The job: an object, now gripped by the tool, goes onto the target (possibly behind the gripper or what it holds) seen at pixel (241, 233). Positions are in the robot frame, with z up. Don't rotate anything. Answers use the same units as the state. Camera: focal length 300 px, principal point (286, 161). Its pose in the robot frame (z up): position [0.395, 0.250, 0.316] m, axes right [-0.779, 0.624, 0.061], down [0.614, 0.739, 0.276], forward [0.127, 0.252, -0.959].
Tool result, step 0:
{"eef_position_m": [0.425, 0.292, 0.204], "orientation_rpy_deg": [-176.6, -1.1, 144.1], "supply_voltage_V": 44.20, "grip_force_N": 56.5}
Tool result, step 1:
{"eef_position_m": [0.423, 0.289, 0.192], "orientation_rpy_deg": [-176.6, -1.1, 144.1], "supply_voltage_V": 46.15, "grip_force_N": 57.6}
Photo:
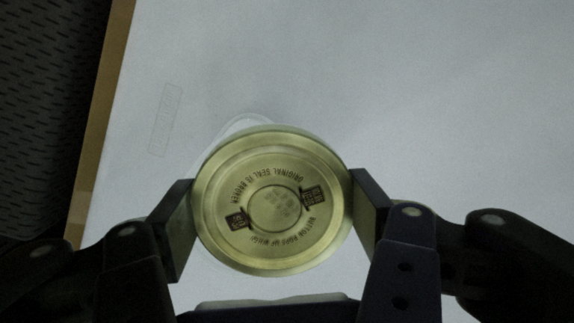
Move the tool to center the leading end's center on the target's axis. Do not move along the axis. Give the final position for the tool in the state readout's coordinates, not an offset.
[0.456, 0.302, 0.192]
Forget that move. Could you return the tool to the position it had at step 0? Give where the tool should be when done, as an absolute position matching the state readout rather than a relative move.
[0.425, 0.292, 0.204]
